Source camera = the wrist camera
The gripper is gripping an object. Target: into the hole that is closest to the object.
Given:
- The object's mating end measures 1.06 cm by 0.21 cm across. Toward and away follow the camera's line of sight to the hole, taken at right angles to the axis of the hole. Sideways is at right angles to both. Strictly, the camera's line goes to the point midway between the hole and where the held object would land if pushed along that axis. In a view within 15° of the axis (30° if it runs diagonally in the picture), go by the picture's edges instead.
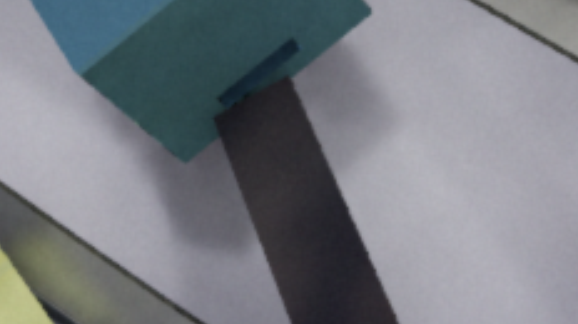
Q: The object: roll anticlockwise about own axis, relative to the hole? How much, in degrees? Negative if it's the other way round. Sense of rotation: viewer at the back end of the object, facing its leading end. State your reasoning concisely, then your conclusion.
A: Across its leading end, its midline runs from [213, 117] to [291, 79]
Matched to the hole, that would run from [216, 120] to [289, 76]
So it's rolled about 7° clockwise
=> -7

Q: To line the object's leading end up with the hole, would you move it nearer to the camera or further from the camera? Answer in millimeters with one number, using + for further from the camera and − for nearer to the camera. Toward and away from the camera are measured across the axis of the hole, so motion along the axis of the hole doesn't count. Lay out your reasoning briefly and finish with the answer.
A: Leading end at [252, 98], hole at [259, 73]
Gap along the axis ≈ 0.4 mm
Pushed straight in, it lands at [250, 96]
Its miss has a component of 13.9 px further from the camera
Scale that way ≈ 4.83 px/mm
Offset = 13.9 / 4.83 = 2.9 mm
=> -2.9

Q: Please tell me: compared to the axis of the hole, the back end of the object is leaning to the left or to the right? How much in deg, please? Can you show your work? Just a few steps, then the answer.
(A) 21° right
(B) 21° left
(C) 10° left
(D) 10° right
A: Leading end at [252, 98]
30 mm back along its center line: [339, 304]
If it were straight, that would be at [382, 281]
The difference has a component of 48.1 px to the left
At about 9.17 px/mm, that's 48.1 / 9.17 = 5.2 mm
Its back end leans asin(5.2 / 30) = 10° that way, so its leading end points to the right
=> C

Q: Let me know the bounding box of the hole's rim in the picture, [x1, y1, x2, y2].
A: [216, 37, 302, 108]

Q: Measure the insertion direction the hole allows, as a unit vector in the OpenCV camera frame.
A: [-0.48, -0.63, 0.61]

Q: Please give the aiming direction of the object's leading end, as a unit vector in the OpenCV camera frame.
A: [-0.32, -0.71, 0.62]
